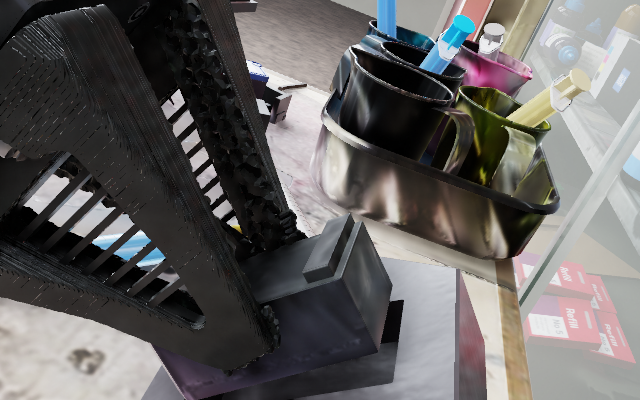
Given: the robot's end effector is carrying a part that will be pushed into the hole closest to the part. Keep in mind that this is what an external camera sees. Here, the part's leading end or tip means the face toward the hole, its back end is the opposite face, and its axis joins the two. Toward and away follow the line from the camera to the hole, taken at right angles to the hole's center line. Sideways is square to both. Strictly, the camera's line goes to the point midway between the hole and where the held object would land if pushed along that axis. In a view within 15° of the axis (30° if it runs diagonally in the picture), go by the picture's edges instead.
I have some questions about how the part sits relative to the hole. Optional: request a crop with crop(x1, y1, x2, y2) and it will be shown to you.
crop(100, 30, 470, 400)
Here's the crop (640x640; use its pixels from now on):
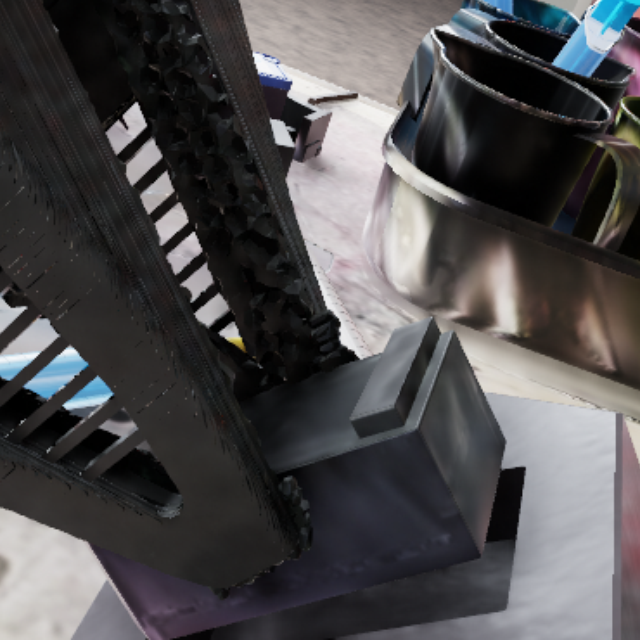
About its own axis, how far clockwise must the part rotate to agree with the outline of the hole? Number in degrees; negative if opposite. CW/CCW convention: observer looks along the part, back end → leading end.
1
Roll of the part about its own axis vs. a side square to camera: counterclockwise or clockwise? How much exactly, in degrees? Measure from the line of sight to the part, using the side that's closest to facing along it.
clockwise, 33 degrees
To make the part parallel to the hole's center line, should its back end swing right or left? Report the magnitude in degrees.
right, 1 degree
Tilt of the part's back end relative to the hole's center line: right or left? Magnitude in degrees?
left, 1 degree
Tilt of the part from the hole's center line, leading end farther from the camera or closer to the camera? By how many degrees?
closer, 7 degrees
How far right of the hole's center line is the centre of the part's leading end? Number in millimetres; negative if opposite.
0
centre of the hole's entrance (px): (328, 564)
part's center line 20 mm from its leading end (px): (255, 431)
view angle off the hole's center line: 55 degrees
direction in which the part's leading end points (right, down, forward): [0.42, 0.86, 0.29]
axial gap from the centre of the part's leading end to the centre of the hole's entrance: 4 mm
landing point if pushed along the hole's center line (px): (328, 564)
